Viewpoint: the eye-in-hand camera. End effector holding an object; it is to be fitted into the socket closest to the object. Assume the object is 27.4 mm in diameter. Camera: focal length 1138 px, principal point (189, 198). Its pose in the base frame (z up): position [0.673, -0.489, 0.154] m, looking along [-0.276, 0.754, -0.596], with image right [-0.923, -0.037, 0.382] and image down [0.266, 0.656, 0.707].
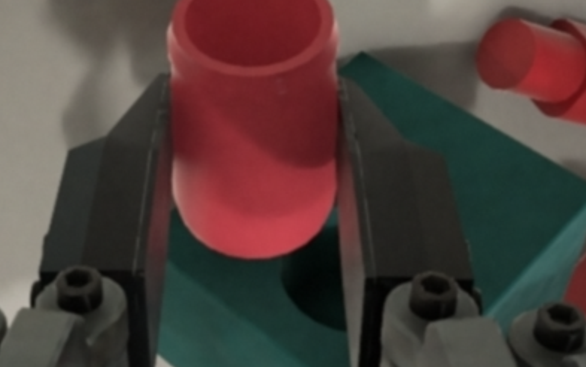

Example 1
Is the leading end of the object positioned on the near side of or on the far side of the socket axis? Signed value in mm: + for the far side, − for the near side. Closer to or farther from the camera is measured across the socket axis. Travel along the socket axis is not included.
0.3
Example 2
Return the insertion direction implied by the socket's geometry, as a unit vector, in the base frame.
[-0.10, 1.00, 0.00]
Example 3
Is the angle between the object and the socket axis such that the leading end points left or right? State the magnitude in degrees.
right, 0.1°
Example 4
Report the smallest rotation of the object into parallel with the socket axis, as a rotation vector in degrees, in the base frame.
[-1, 0, 0]
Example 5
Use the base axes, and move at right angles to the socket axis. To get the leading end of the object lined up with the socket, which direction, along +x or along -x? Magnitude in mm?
-x, 16.2 mm
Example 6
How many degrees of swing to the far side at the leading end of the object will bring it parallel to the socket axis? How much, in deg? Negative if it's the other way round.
0.7
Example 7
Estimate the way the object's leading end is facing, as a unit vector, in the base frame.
[-0.09, 1.00, 0.01]
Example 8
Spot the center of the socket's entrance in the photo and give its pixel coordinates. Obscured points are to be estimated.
(357, 266)
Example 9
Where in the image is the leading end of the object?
(254, 203)
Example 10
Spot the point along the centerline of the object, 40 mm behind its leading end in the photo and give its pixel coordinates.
(252, 29)
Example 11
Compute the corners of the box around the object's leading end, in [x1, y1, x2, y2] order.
[180, 147, 330, 263]
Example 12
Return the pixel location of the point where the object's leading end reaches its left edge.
(180, 199)
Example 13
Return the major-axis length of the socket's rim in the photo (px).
159 px
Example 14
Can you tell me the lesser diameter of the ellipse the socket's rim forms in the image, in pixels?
128 px
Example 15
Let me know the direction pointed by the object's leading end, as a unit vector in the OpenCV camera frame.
[0.05, 0.64, 0.77]
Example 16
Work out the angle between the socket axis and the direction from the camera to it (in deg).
35.7°
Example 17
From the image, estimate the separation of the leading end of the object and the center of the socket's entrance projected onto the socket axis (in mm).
16.7 mm
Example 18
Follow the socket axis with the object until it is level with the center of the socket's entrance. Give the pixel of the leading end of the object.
(255, 259)
